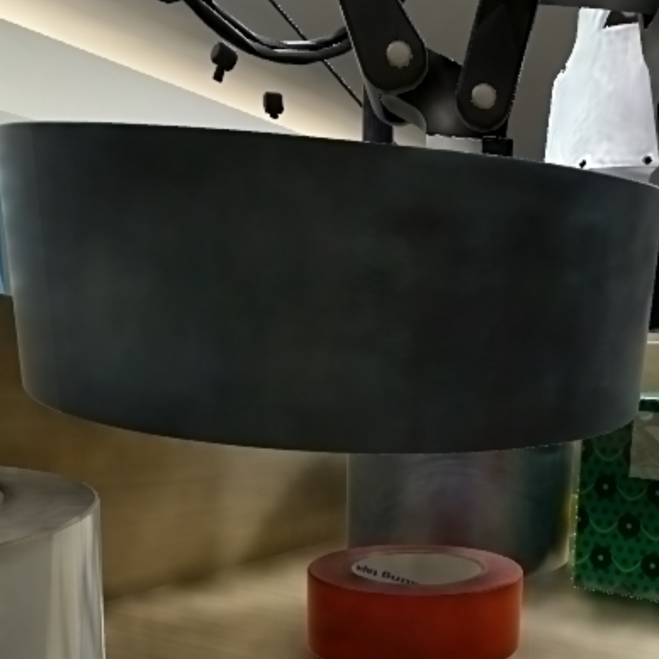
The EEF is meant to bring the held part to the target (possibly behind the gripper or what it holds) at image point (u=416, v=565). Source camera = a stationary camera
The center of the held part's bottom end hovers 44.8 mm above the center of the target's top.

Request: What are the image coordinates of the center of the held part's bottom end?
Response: [351, 381]
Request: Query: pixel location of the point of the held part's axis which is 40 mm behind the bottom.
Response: [353, 207]
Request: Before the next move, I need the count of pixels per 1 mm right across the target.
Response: 4.0
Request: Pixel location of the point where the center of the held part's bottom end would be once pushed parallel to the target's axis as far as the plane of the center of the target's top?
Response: [349, 559]
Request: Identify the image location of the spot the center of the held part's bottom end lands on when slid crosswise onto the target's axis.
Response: [420, 385]
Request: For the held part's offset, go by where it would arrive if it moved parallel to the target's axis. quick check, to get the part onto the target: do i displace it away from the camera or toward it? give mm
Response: toward the camera, 6 mm
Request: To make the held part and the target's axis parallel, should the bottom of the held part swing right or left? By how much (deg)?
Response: Right, 0.9 degrees
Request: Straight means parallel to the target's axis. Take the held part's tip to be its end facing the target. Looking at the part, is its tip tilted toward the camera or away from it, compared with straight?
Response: away
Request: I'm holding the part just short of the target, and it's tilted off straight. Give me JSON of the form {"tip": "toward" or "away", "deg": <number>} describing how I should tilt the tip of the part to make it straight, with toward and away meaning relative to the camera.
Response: {"tip": "toward", "deg": 7.6}
